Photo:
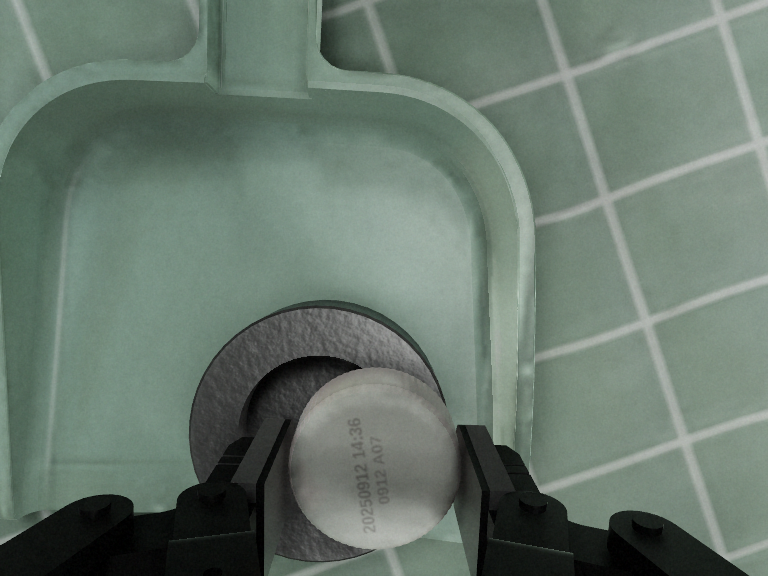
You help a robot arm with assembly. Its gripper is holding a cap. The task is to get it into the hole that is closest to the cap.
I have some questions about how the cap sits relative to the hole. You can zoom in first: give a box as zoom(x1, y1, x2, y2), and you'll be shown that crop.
zoom(170, 136, 610, 576)
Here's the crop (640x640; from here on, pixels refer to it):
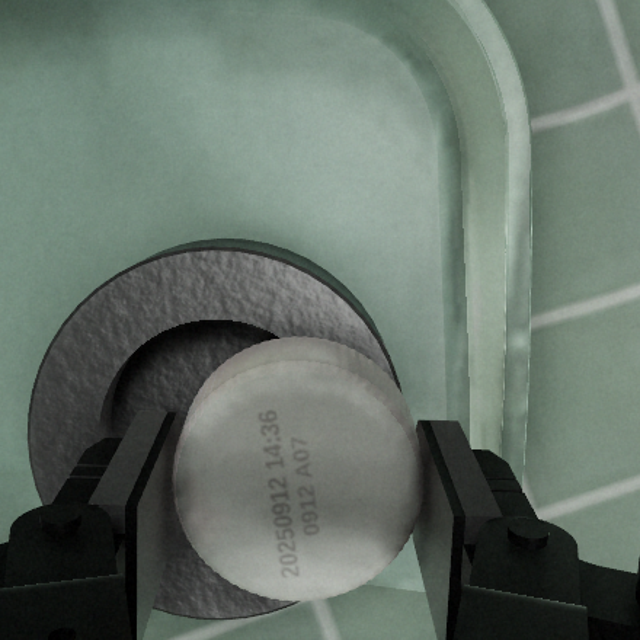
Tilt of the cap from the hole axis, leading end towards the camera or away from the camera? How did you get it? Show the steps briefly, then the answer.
Leading end at (299, 448)
10 mm back along its center line: (298, 473)
If it were straight, that would be at (298, 467)
The difference has a component of 5.6 px away from the camera
At about 5.91 px/mm, that's 5.6 / 5.91 = 0.9 mm
Its back end leans asin(0.9 / 10) = 5° that way, so its leading end points towards the camera
So: Towards
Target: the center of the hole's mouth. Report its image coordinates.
(216, 436)
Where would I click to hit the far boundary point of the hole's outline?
(193, 549)
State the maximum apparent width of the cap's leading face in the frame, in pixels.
234 px
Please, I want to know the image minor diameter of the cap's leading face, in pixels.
221 px
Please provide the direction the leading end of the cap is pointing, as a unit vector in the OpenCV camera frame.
[0.01, -0.15, 0.99]
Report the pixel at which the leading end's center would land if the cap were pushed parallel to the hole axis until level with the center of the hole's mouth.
(299, 443)
